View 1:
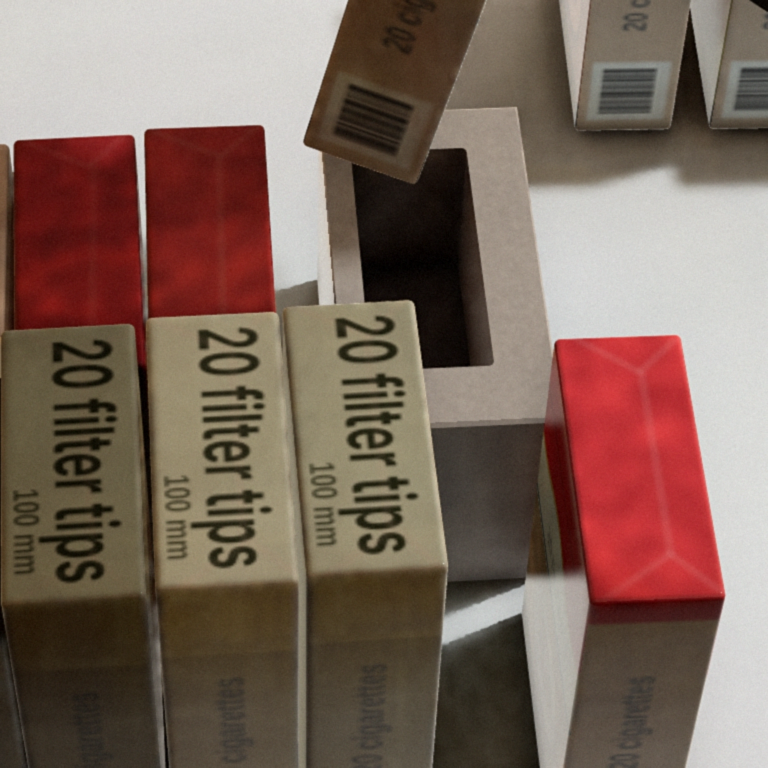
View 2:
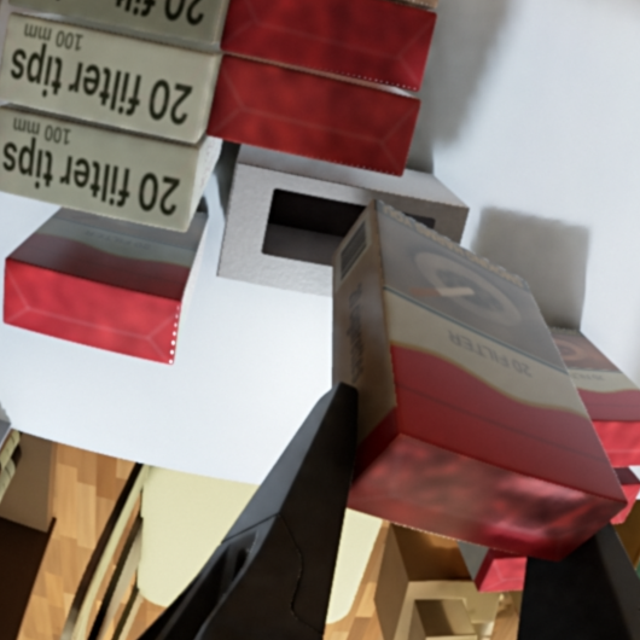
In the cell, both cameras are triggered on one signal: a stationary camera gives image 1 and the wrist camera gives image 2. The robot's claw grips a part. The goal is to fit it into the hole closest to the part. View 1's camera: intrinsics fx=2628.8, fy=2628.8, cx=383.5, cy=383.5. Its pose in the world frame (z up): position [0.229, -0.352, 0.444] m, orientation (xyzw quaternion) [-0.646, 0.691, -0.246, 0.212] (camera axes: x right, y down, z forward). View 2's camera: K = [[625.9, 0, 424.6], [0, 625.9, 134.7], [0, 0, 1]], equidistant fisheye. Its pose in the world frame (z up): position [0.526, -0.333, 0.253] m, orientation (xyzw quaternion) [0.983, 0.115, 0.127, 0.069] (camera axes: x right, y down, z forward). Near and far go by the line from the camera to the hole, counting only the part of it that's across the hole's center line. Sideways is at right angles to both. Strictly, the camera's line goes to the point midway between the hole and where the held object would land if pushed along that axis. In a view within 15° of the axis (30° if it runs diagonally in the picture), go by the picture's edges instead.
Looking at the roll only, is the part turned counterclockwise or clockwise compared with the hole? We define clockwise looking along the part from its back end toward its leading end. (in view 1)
Clockwise
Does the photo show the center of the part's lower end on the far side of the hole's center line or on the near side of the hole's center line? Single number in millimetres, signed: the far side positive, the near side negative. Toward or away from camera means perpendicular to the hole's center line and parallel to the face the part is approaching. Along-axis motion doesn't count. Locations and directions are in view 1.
19
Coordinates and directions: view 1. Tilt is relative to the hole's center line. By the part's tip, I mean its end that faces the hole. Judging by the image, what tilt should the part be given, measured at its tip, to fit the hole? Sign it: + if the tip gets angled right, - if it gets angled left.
12°
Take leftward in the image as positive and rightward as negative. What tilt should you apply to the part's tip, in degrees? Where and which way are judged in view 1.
-12°
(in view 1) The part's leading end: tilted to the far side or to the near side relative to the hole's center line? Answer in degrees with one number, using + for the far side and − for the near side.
2
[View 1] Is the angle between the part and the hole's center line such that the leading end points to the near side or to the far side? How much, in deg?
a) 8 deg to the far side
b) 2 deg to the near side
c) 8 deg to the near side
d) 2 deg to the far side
d
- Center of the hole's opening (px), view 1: (420, 255)
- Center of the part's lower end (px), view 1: (393, 63)
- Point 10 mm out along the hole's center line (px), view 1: (422, 221)
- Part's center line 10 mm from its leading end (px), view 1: (406, 29)
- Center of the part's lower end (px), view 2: (432, 269)
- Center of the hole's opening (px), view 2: (349, 236)
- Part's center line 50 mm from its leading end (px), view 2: (460, 382)
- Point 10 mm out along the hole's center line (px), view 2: (352, 246)
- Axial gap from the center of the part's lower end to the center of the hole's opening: 33 mm
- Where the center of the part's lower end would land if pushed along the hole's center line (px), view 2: (408, 234)
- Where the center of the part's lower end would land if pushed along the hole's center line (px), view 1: (389, 180)
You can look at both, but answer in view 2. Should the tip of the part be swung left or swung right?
It should be swung left.
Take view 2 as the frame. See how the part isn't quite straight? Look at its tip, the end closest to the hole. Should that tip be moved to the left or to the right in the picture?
Left
